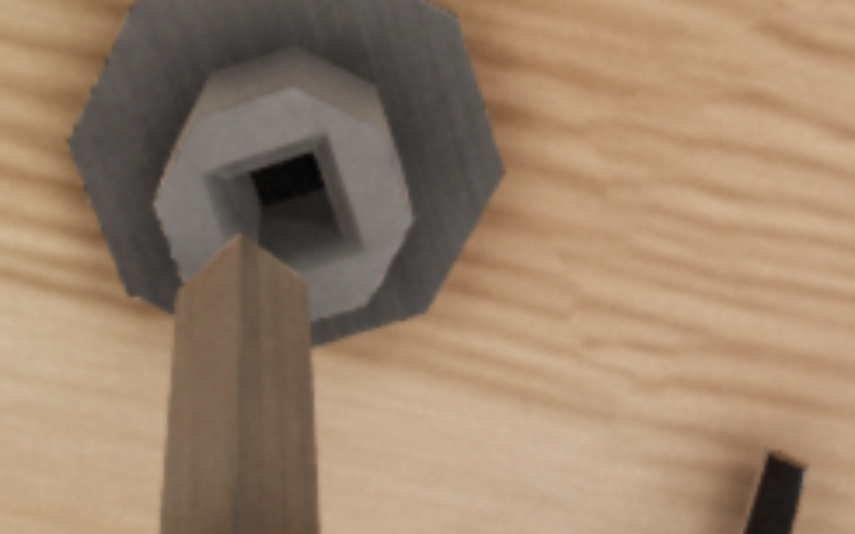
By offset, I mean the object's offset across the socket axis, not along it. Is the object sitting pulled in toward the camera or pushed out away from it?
Pulled in toward the camera, 3.6 mm.
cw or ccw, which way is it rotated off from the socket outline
ccw
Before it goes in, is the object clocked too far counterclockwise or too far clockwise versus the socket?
counterclockwise
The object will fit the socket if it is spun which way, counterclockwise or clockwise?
clockwise
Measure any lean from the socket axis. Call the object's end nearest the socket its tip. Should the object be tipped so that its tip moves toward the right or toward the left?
Its tip should move toward the right.
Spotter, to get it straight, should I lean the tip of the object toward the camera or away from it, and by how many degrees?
Away from the camera, 18.5°
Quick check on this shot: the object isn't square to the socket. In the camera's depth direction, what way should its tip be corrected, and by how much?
Away from the camera, 18.5°
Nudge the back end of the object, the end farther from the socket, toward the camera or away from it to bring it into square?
Toward the camera
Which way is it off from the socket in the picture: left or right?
Left
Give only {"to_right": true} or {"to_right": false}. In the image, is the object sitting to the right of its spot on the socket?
{"to_right": false}
